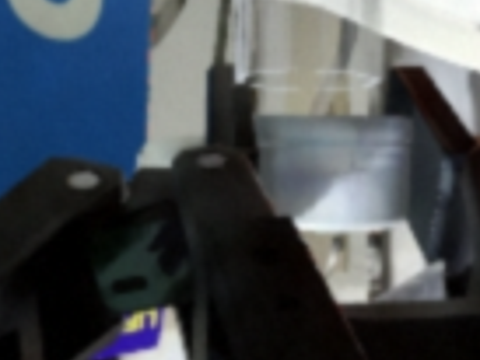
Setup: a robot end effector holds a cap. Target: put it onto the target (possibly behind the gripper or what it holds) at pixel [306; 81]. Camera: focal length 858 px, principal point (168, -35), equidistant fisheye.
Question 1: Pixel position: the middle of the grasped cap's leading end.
(327, 117)
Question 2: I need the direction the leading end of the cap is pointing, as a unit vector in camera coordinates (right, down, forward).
[0.04, -0.98, 0.20]
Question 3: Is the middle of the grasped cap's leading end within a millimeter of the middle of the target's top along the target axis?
no
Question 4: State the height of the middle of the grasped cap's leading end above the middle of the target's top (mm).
5.6
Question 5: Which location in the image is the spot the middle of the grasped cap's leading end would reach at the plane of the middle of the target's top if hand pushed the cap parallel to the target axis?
(327, 87)
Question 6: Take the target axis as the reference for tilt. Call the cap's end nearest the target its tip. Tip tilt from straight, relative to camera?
4° toward the camera.
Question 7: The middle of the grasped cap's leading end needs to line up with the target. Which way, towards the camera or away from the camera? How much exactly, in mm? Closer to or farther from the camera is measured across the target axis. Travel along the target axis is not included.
Unclear from this view: somewhere between 12.0 mm towards and 6.0 mm away. A closer look or another angle would help.
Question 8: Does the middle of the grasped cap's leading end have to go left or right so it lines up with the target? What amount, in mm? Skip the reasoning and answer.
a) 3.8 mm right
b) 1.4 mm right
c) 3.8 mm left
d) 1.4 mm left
c
